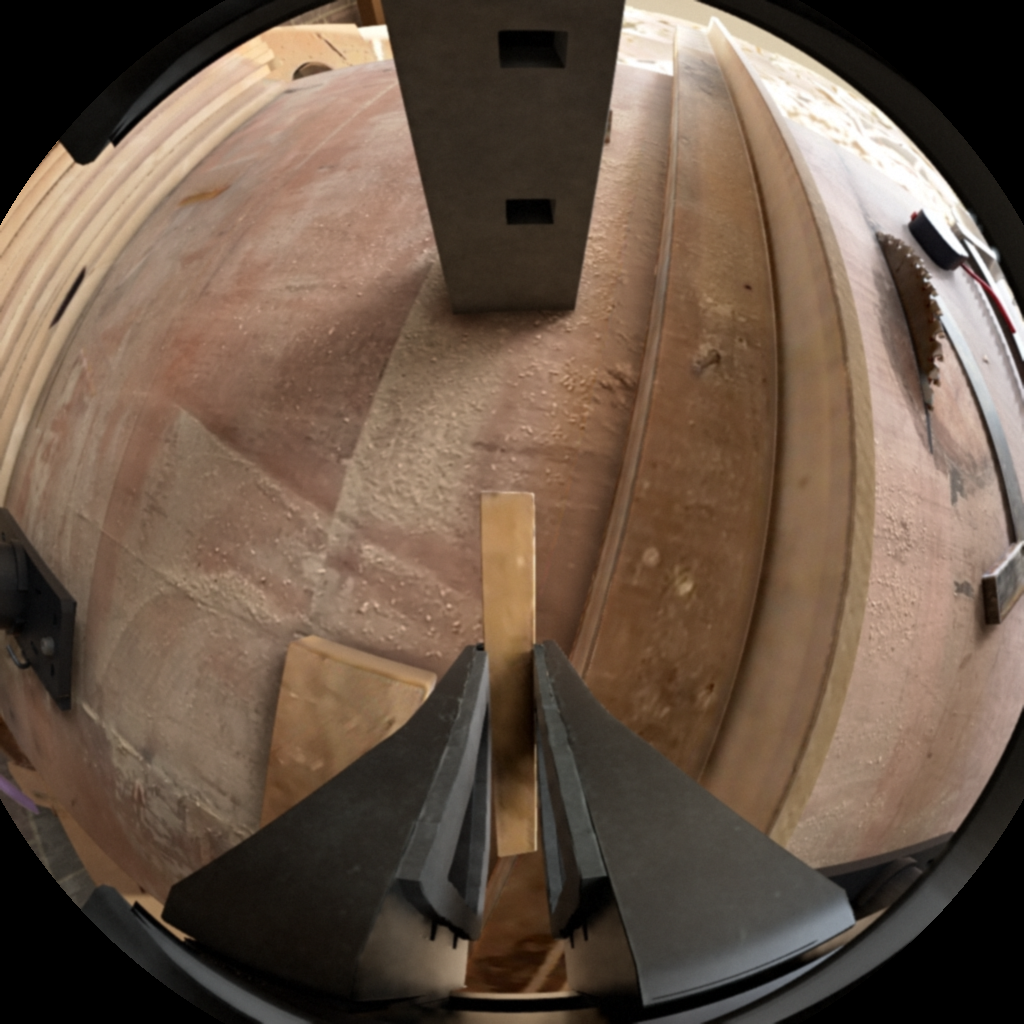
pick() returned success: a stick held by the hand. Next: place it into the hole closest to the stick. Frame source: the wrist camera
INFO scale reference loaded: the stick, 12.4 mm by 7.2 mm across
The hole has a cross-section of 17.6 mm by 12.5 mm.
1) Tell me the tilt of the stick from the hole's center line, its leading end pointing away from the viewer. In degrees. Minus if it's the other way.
-6

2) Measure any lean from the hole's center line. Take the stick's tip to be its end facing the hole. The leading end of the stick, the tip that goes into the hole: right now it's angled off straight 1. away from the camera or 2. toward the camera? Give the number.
2

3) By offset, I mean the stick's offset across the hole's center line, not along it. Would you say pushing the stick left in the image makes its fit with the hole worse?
Yes

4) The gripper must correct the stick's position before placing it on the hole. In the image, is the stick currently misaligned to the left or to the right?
To the left

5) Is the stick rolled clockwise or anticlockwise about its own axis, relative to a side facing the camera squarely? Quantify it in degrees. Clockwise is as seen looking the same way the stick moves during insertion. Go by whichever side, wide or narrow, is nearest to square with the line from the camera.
1° anticlockwise

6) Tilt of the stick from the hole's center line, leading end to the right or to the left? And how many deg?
1° right

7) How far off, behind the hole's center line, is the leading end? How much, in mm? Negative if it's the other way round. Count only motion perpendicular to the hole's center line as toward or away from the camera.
-3
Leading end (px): (506,492)
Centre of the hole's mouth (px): (530,211)
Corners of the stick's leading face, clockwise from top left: (479,491), (533,489), (532,493), (481,494)
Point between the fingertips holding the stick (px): (511,662)
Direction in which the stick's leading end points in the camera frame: [-0.02, -1.00, 0.08]
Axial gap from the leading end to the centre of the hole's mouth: 104 mm
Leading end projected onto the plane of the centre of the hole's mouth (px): (497,206)
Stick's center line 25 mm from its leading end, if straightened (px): (510,600)
